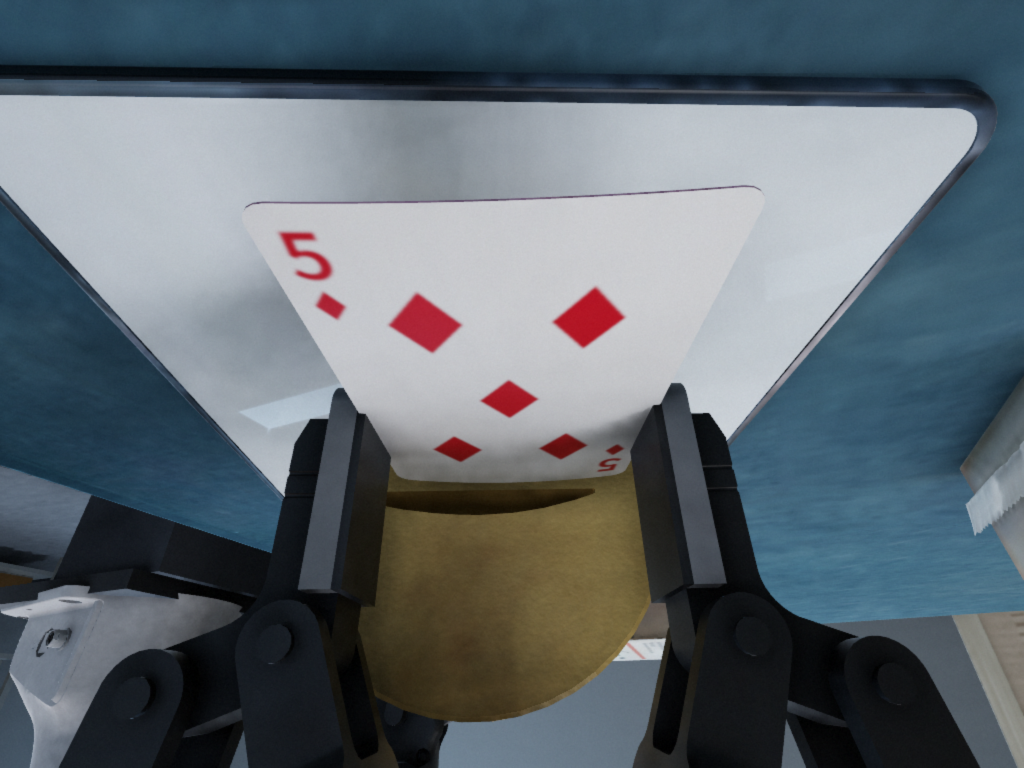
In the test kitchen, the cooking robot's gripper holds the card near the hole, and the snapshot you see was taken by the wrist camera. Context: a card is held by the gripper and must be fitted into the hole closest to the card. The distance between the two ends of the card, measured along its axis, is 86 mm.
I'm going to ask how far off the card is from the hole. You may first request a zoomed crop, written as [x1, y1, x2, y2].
[190, 80, 730, 620]
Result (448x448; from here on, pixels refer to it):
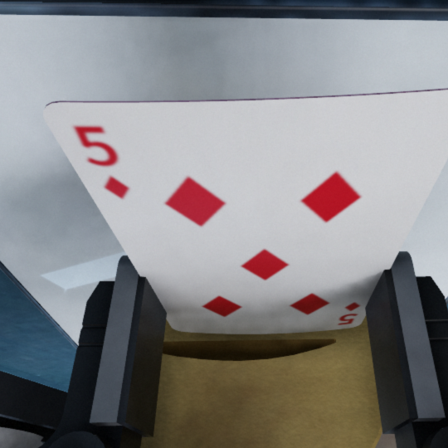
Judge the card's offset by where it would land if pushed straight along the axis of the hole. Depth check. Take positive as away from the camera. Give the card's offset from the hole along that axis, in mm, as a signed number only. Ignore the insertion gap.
+2.9
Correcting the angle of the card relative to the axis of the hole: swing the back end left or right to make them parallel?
right
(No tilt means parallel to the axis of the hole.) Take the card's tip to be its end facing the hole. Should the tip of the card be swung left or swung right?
It should be swung left.
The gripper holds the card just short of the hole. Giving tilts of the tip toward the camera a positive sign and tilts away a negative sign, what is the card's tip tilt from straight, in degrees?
-3°
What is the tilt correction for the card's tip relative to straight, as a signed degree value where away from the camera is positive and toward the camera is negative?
-3°
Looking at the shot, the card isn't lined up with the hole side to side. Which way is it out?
Right
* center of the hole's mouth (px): (239, 350)
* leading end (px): (266, 331)
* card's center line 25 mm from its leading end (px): (266, 296)
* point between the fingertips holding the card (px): (265, 282)
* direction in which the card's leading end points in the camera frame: [0.01, 0.49, 0.87]
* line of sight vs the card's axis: 19°
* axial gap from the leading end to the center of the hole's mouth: 7.8 mm
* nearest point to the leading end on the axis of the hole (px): (238, 340)
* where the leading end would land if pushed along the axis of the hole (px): (266, 340)
